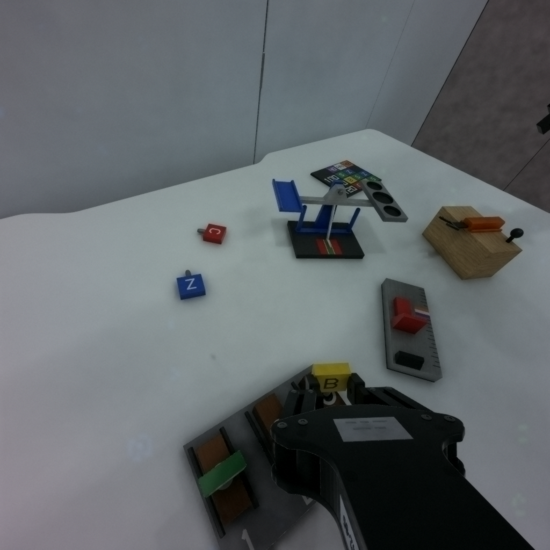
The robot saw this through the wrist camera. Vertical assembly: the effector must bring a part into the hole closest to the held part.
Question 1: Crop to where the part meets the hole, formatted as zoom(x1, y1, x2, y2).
zoom(280, 340, 380, 440)
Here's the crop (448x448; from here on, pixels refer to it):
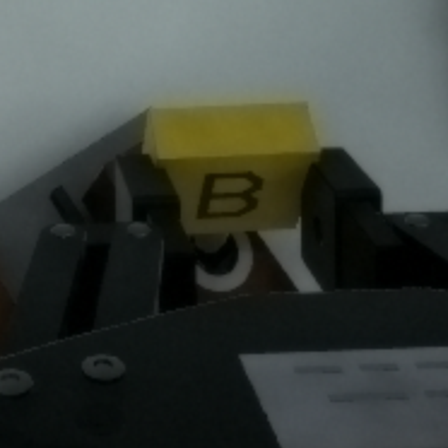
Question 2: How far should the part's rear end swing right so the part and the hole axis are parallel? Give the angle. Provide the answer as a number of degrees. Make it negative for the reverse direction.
9
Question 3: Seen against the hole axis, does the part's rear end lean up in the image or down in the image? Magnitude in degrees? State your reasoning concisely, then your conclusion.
Leading end at [207, 240]
30 mm back along its center line: [229, 146]
If it were straight, that would be at [264, 181]
The difference has a component of 35.5 px up in the image
At about 6.36 px/mm, that's 35.5 / 6.36 = 5.6 mm
Its rear end leans asin(5.6 / 30) = 11° that way, so its leading end points down in the image
Answer: 11° up
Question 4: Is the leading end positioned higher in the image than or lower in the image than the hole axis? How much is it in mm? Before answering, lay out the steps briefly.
Leading end at [207, 240], hole at [214, 249]
Gap along the axis ≈ 2.0 mm
Pushed straight in, it lands at [204, 244]
Its miss has a component of 4.6 px up in the image
Scale that way ≈ 5.94 px/mm
Offset = 4.6 / 5.94 = 0.8 mm
Answer: 0.8 mm higher
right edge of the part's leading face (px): [222, 240]
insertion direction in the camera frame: [-0.15, 0.65, 0.74]
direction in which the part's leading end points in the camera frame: [0.00, 0.79, 0.62]
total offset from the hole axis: 1.9 mm
